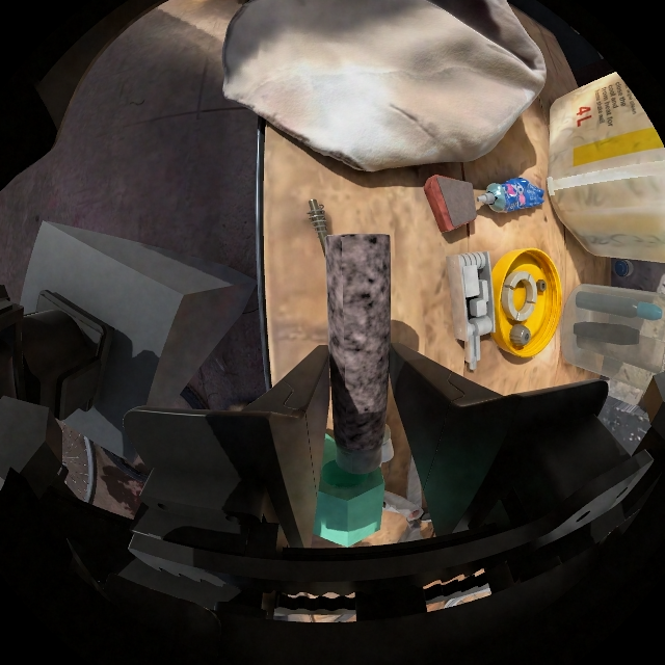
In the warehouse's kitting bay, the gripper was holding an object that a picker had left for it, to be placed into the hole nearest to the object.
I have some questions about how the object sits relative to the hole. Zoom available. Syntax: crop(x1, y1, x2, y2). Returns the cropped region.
crop(210, 270, 520, 580)
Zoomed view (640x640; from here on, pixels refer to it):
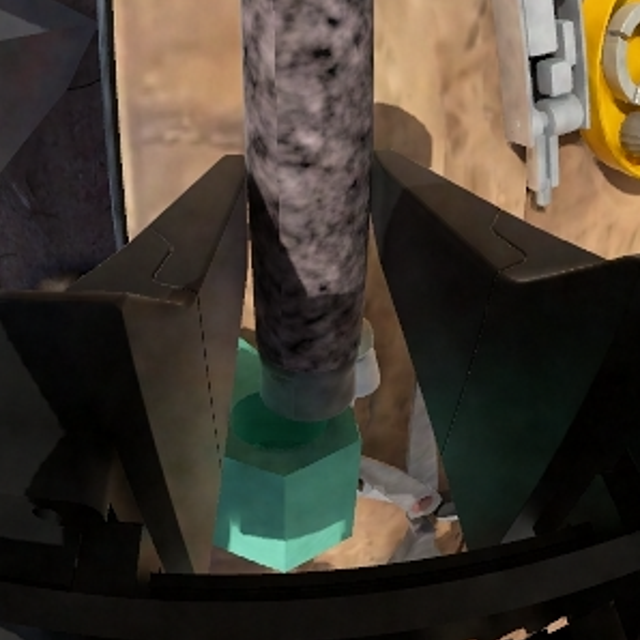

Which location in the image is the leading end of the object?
(307, 390)

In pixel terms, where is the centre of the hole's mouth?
(278, 417)

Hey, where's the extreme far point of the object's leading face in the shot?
(306, 360)

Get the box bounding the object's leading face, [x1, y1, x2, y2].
[259, 360, 355, 425]

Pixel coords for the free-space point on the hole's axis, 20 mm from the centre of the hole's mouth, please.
(277, 350)

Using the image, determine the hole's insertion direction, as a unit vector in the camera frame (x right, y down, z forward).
[0.03, 0.98, 0.20]

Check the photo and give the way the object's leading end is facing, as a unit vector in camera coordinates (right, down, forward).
[0.04, 0.95, 0.30]

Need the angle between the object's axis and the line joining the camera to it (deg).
47 deg

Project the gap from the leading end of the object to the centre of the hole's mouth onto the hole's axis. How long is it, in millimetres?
8.3 mm

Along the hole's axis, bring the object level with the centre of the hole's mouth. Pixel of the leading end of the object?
(307, 417)

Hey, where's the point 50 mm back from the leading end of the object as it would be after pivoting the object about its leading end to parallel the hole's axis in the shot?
(308, 187)

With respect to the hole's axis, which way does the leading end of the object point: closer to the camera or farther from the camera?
farther

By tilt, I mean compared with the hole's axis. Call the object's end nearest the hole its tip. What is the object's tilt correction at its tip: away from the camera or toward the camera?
The tip needs 6° toward the camera.

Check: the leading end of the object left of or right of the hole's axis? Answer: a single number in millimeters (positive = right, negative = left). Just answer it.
6.8

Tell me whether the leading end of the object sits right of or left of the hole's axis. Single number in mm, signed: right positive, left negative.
6.8
